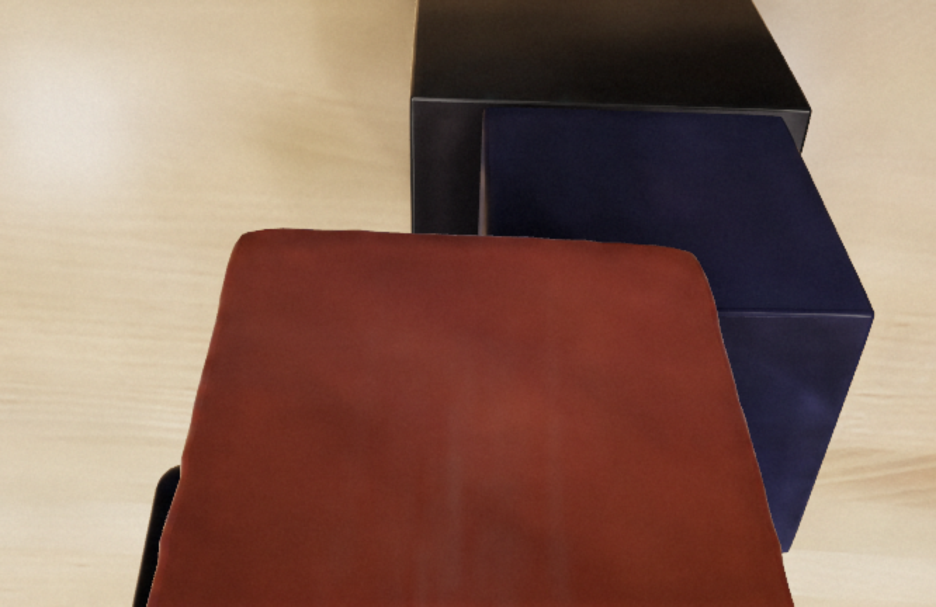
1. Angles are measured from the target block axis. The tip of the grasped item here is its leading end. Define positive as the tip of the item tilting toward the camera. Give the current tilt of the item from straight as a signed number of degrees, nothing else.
4.1
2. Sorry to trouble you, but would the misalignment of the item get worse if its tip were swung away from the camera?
No
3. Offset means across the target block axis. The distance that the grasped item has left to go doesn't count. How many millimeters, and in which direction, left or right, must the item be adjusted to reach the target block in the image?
24.9 mm, right
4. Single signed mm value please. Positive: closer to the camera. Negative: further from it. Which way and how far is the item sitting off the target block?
18.9
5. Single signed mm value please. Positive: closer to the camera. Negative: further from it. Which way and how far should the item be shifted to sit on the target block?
-18.9
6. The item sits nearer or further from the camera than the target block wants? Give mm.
Nearer, 18.9 mm.
